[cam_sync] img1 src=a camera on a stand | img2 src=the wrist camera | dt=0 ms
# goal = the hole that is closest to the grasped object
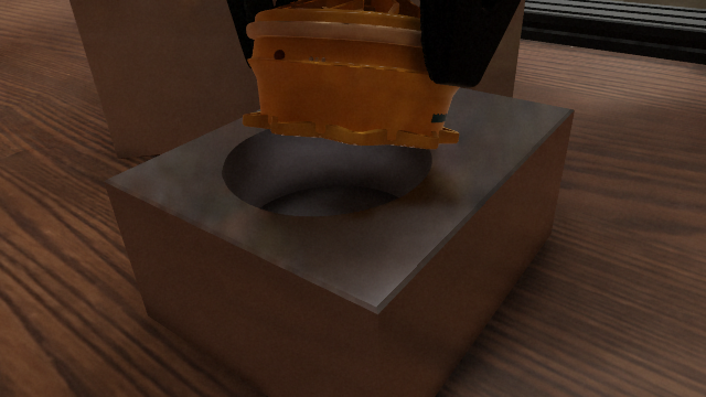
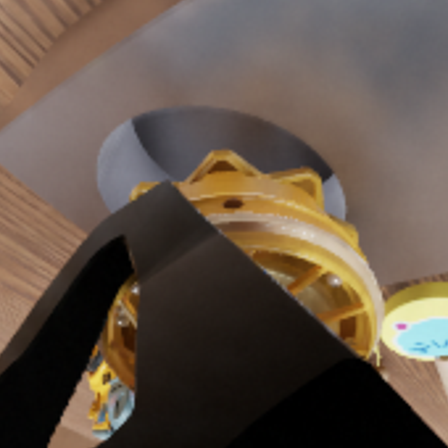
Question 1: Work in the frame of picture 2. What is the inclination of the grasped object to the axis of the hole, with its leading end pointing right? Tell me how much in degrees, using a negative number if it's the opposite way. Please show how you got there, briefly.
Leading end at [233, 256]
10 mm back along its center line: [234, 290]
If it were straight, that would be at [224, 298]
The difference has a component of 8.3 px right
At about 5.16 px/mm, that's 8.3 / 5.16 = 1.6 mm
Its tail end leans asin(1.6 / 10) = 9° that way, so its leading end points left
Answer: -9
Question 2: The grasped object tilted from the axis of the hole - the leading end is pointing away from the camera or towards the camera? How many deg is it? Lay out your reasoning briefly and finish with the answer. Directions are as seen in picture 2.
If it were straight, the grasped object would be seen about 57° from end-on
It's seen about 41° from end-on
Its tail end leans 57 - 41 = 16° towards the camera, so its leading end points away from the camera
Answer: Away, 16 degrees
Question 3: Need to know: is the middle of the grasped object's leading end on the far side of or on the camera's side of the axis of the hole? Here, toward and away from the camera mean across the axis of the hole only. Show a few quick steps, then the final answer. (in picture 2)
Picture 2: leading end at [233, 256], hole at [216, 204]
Picture 1: leading end at [350, 132], hole at [326, 158]
Let g be the gap along the axis, d the offset away from picture 2's camera, and s the offset to the right in picture 2
s ≈ 5.9 mm
In picture 2 it looks 9.4 mm out along the axis: 0.79 g + 0.62 d - 0.02 s = 9.4
In picture 1 it looks 5.9 mm out along the axis: 0.89 g - 0.46 d + 0.03 s = 5.9
Solving: g = 8.7 mm, d = 4.3 mm
Answer: Far side
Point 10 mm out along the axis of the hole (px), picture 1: [324, 122]
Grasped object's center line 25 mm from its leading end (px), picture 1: [359, 23]
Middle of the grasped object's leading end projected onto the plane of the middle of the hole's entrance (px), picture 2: [240, 223]
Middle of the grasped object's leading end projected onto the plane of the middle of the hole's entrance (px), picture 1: [352, 164]
